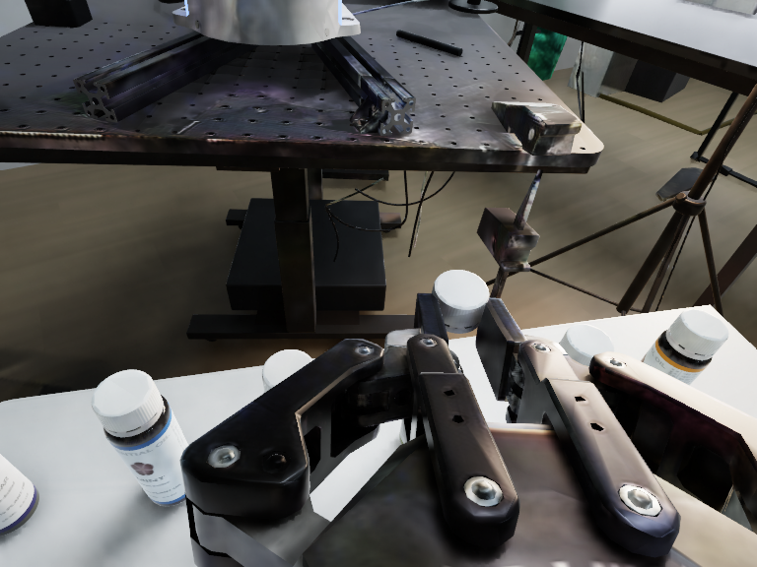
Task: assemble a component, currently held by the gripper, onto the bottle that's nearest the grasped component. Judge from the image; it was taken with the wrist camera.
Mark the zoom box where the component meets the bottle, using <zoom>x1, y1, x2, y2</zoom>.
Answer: <zoom>370, 260, 520, 410</zoom>
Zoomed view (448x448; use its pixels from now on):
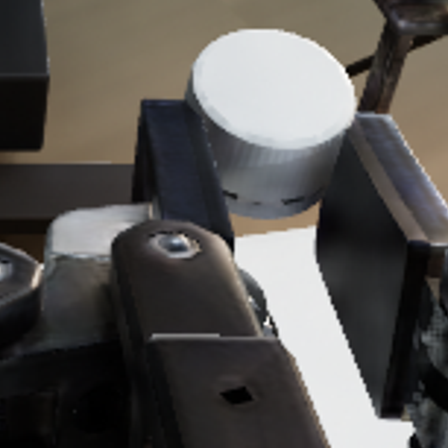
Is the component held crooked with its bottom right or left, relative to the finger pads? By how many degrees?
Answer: left, 1°
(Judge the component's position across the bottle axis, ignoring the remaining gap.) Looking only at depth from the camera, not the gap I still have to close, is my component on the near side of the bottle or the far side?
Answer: It's on the far side.
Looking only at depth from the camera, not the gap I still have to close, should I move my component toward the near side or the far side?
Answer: Toward the near side.
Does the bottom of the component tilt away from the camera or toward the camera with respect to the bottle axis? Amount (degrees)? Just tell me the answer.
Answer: away, 4°
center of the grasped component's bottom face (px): (253, 155)
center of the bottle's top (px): (212, 300)
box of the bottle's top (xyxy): [158, 257, 267, 346]
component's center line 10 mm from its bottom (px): (268, 105)
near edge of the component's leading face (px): (237, 216)
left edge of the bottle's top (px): (159, 285)
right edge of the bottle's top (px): (267, 316)
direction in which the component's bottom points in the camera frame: [-0.05, 0.68, 0.73]
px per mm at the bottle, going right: 7.0
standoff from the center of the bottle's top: 28.7 mm
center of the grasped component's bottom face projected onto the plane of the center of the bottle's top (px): (218, 289)
